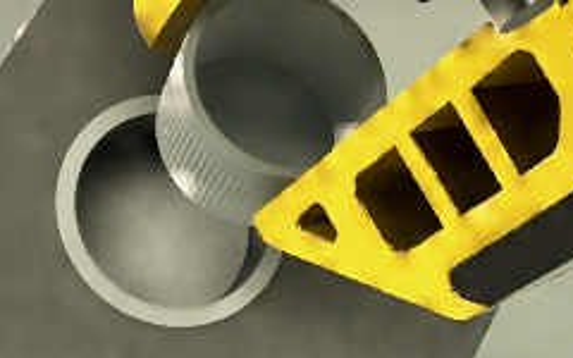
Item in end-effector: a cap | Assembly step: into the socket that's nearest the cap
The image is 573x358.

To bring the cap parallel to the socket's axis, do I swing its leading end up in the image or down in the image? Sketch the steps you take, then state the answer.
Leading end at (249, 139)
10 mm back along its center line: (268, 110)
If it were straight, that would be at (272, 120)
The difference has a component of 9.8 px up in the image
At about 7.23 px/mm, that's 9.8 / 7.23 = 1.4 mm
Its back end leans asin(1.4 / 10) = 8° that way, so its leading end points down in the image
Final answer: Up
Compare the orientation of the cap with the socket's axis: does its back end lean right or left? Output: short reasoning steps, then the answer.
Leading end at (249, 139)
10 mm back along its center line: (268, 110)
If it were straight, that would be at (272, 120)
The difference has a component of 4.1 px left
At about 7.16 px/mm, that's 4.1 / 7.16 = 0.6 mm
Its back end leans asin(0.6 / 10) = 3° that way, so its leading end points right
Final answer: Left
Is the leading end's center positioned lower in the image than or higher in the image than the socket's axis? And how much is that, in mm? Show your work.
Leading end at (249, 139), socket at (175, 209)
Gap along the axis ≈ 14.2 mm
Pushed straight in, it lands at (221, 163)
Its miss has a component of 50.9 px up in the image
Scale that way ≈ 6.58 px/mm
Offset = 50.9 / 6.58 = 7.7 mm
Final answer: Higher, 7.7 mm
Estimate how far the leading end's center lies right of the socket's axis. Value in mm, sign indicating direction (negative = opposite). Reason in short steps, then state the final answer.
Leading end at (249, 139), socket at (175, 209)
Gap along the axis ≈ 14.2 mm
Pushed straight in, it lands at (221, 163)
Its miss has a component of 45.3 px right
Scale that way ≈ 6.59 px/mm
Offset = 45.3 / 6.59 = 6.9 mm
Final answer: 6.9
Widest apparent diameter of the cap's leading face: 195 px
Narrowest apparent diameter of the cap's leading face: 169 px
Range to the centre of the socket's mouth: 21.4 cm
